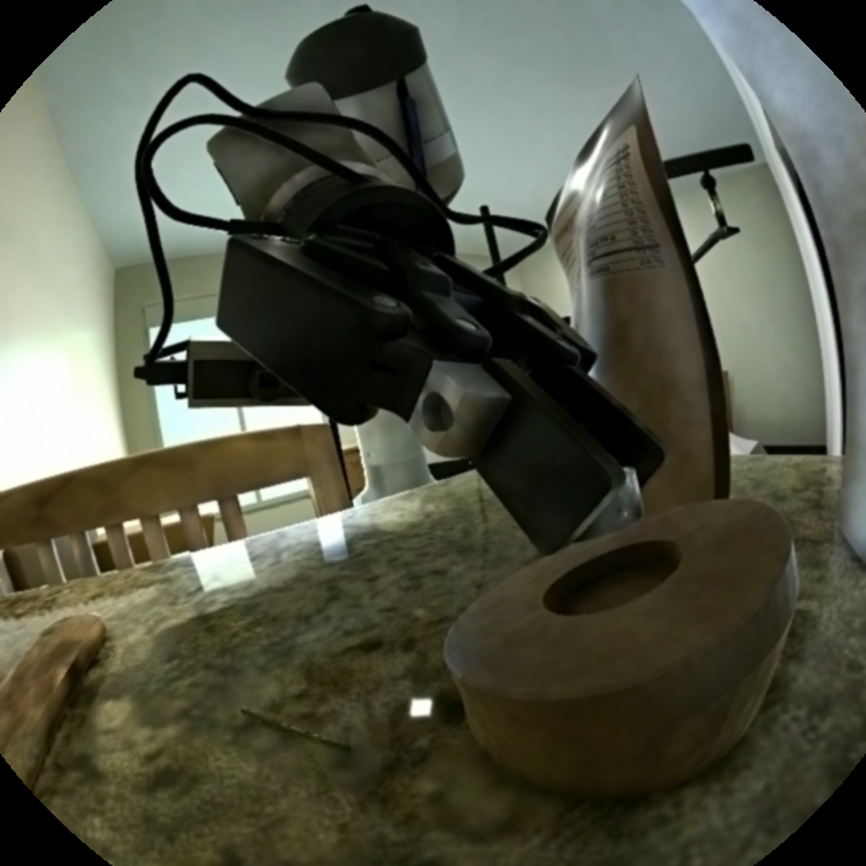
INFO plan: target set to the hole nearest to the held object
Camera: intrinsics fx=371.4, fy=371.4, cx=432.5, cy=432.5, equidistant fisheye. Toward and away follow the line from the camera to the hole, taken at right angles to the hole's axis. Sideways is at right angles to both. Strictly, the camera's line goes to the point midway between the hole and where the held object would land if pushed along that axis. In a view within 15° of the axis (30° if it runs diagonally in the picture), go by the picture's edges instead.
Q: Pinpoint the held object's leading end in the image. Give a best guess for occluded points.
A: [586, 528]

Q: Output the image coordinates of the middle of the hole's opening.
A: [611, 574]

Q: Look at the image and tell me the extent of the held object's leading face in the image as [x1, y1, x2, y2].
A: [527, 512, 644, 547]

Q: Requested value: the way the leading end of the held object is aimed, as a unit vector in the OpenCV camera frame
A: [0.21, 0.96, -0.17]

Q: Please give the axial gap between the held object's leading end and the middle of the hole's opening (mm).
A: 10.9 mm

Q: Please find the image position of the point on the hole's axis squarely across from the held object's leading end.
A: [596, 530]

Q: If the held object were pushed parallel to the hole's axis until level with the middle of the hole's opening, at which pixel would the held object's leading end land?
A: [600, 569]

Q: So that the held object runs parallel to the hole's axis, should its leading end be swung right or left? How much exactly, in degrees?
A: right, 9°

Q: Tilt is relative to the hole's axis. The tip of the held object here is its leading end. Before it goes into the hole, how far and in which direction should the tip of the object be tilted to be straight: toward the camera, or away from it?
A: 4° away from the camera

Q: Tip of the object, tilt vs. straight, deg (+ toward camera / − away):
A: 4°

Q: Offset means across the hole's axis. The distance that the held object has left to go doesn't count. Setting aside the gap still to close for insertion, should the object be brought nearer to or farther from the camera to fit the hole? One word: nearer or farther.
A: nearer
